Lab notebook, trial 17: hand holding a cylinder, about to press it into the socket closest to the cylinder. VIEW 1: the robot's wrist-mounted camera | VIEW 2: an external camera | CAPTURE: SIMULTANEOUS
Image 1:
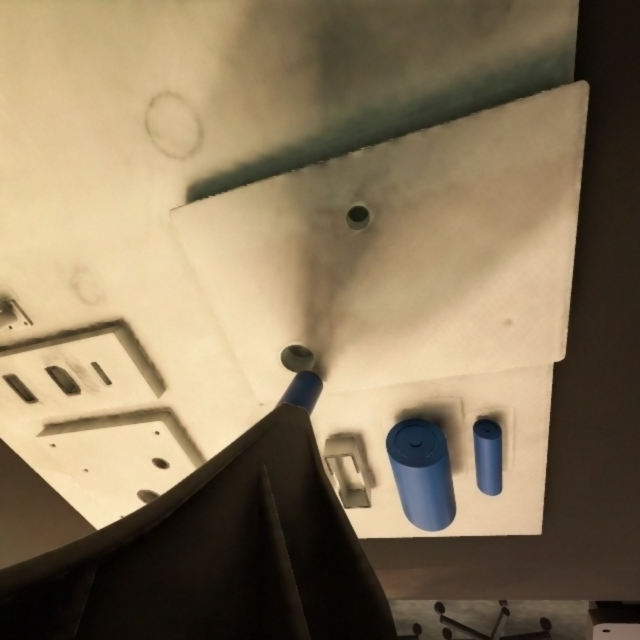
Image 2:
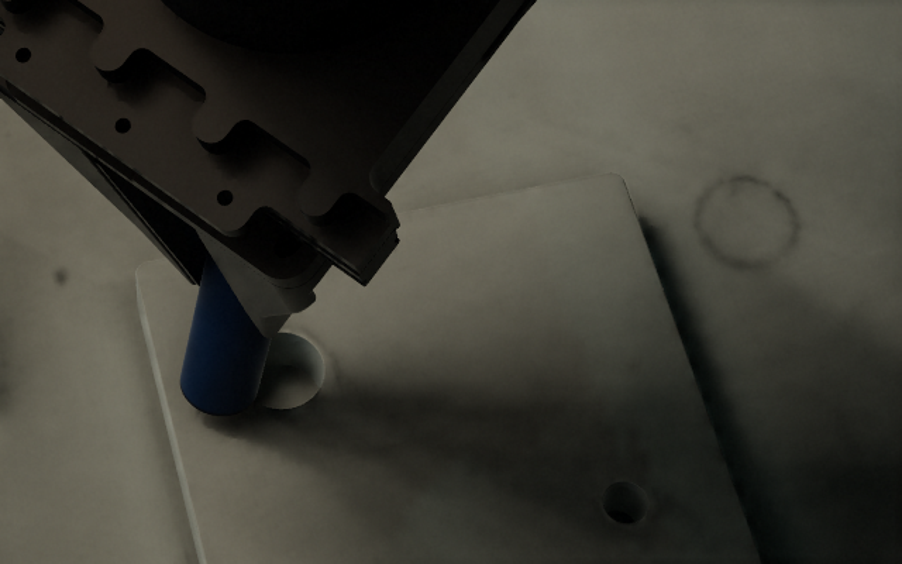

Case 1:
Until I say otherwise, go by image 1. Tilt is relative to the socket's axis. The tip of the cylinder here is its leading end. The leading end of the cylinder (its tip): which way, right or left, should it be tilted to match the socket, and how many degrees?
Left, 10.1°

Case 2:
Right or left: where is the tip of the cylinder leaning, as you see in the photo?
right

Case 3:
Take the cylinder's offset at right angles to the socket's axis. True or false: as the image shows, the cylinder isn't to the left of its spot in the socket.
True

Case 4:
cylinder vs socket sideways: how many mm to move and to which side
8 mm, left

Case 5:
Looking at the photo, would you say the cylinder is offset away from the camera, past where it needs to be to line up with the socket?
Yes

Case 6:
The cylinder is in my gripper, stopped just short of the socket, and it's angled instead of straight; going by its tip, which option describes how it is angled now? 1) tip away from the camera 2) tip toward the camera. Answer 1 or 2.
1

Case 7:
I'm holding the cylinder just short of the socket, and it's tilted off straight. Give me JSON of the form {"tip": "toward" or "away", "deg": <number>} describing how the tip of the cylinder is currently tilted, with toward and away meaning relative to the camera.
{"tip": "away", "deg": 5.5}
